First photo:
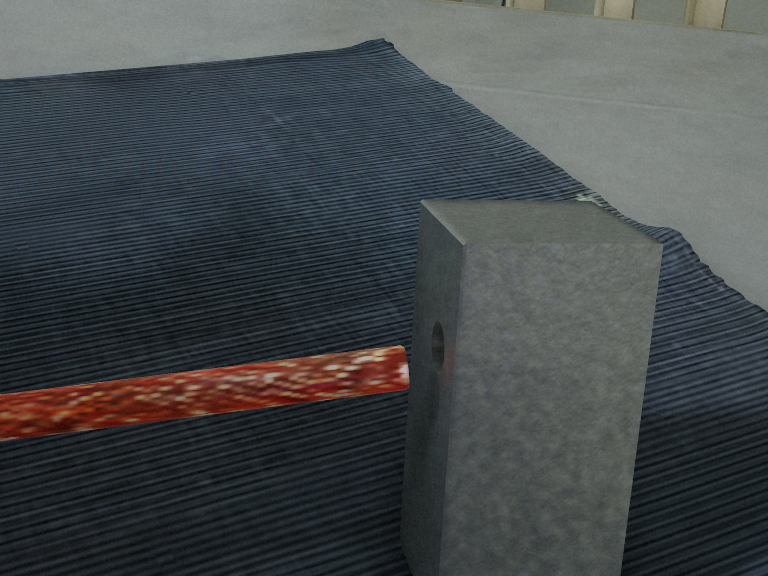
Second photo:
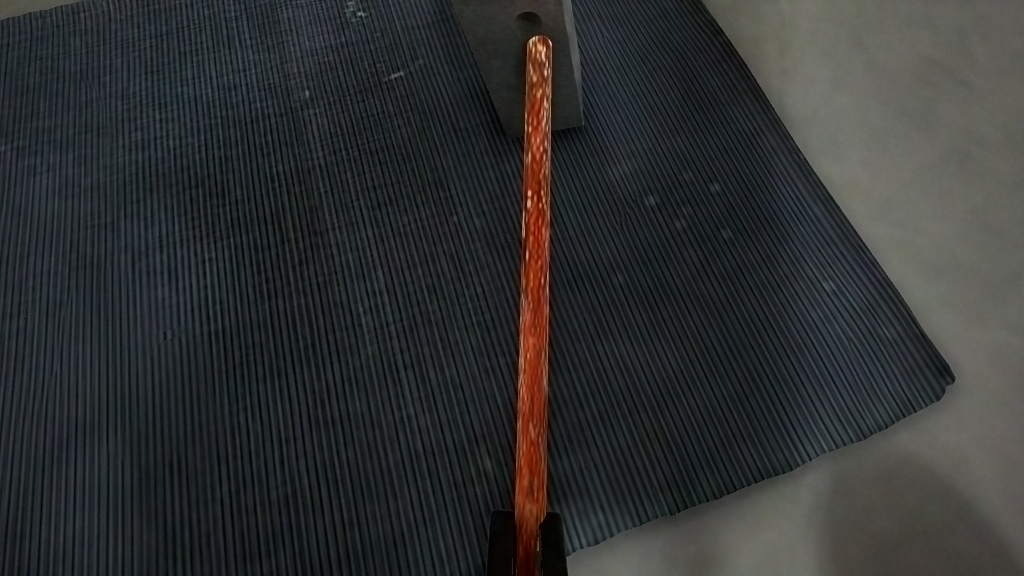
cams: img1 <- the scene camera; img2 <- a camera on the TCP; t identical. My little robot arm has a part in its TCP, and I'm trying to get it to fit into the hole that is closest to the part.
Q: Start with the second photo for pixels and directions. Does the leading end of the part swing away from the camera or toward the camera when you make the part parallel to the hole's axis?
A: away
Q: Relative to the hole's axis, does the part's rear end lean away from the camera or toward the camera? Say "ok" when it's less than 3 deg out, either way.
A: away
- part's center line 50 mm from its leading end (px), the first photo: [142, 400]
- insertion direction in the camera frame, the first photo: [0.98, -0.01, 0.19]
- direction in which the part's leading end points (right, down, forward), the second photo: [0.03, -0.98, 0.21]
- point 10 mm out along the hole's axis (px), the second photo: [527, 46]
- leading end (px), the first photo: [405, 367]
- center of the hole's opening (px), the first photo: [437, 347]
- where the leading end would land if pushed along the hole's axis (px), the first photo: [441, 366]
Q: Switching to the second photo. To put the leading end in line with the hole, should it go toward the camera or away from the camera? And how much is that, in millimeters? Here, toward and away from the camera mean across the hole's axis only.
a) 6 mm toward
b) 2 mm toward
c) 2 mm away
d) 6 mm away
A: b
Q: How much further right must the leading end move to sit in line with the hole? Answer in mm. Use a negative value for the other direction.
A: -4
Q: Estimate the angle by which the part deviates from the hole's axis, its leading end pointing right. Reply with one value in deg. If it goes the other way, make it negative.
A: 1
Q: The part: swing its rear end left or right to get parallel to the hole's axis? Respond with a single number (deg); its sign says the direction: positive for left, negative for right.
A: -1
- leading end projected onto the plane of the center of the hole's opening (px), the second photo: [539, 29]
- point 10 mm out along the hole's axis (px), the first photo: [387, 348]
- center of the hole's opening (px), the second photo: [527, 25]
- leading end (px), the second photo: [539, 44]
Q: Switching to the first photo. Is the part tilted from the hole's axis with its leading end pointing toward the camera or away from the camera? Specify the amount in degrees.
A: toward, 5 deg
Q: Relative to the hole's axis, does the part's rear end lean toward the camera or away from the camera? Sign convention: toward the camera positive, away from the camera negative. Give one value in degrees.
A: -5
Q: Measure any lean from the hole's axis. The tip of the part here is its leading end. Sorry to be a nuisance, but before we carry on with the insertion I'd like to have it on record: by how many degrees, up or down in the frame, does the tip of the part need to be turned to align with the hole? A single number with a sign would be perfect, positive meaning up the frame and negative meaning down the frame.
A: -6°
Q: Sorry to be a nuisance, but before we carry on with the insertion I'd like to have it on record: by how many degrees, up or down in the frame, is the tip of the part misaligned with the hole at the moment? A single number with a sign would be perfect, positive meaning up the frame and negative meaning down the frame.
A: +6°
